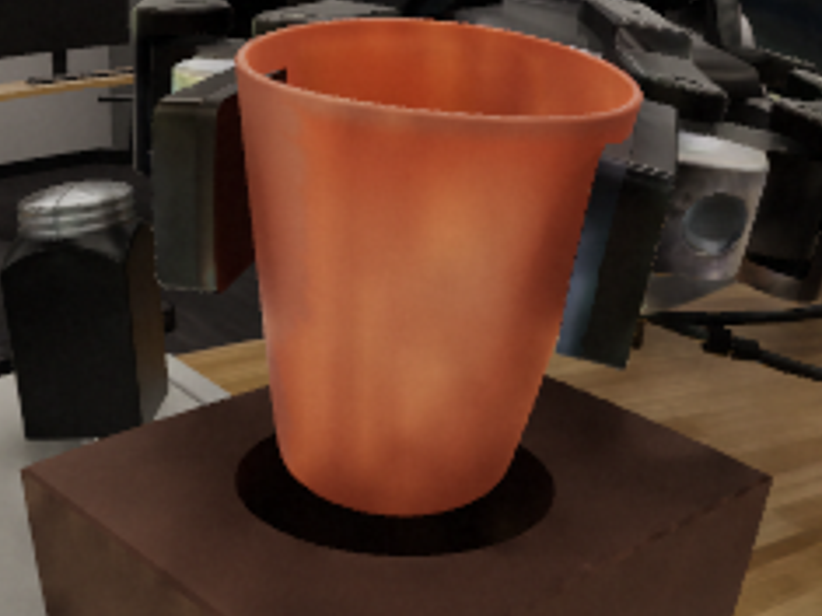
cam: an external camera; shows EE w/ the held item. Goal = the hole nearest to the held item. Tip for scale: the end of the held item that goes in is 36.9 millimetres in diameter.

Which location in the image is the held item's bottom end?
(394, 447)

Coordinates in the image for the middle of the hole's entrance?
(396, 473)

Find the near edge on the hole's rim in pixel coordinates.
(391, 557)

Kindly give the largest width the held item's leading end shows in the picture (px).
231 px

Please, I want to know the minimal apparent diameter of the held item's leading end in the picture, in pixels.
139 px

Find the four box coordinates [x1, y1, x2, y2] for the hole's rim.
[234, 411, 554, 555]

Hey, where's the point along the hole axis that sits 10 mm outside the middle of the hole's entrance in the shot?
(400, 404)

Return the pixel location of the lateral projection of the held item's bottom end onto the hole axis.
(397, 449)

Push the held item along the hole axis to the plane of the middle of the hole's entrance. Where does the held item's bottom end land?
(393, 470)

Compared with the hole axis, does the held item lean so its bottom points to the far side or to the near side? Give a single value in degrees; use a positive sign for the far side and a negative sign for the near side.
12

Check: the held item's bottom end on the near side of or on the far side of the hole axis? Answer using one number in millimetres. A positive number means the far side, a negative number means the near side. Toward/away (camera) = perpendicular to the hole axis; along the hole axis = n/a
0.9
